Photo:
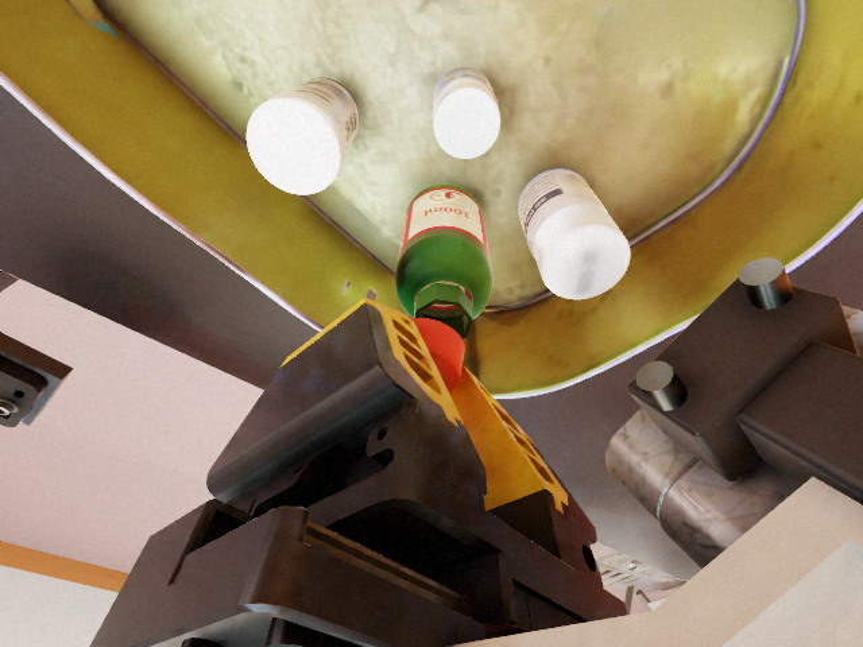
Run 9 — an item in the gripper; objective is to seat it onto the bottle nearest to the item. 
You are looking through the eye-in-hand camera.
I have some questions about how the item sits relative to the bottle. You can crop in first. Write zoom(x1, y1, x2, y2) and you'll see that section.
zoom(390, 250, 540, 400)
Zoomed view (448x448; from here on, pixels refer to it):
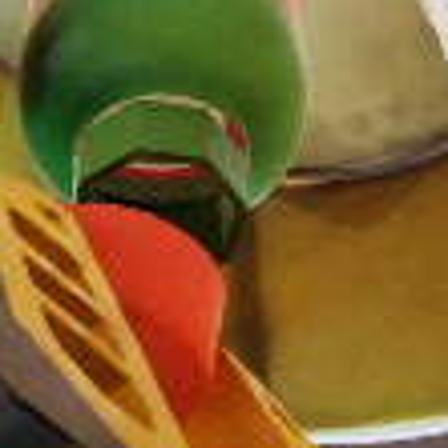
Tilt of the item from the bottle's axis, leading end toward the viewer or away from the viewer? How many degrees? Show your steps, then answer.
If it were straight, the item would be seen about 42° from end-on
It's seen about 50° from end-on
Its back end leans 50 - 42 = 8° away from the viewer, so its leading end points toward the viewer
Answer: Toward, 8°
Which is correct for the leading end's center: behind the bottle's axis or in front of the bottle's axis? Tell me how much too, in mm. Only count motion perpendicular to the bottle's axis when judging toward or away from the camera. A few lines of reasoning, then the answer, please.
Leading end at (113, 280), bottle at (156, 221)
Gap along the axis ≈ 4.8 mm
Pushed straight on, it lands at (114, 254)
Its miss has a component of 34.9 px away from the viewer
Scale that way ≈ 6.21 px/mm
Offset = 34.9 / 6.21 = 5.6 mm
Answer: Behind, 5.6 mm
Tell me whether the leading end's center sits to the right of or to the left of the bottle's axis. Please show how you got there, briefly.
Leading end at (113, 280), bottle at (156, 221)
Gap along the axis ≈ 4.8 mm
Pushed straight on, it lands at (114, 254)
Its miss has a component of 41.0 px to the left
Scale that way ≈ 8.14 px/mm
Offset = 41.0 / 8.14 = 5.0 mm
Answer: Left
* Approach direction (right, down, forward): [0.03, -0.63, 0.78]
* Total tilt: 12°
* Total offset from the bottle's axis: 7.5 mm
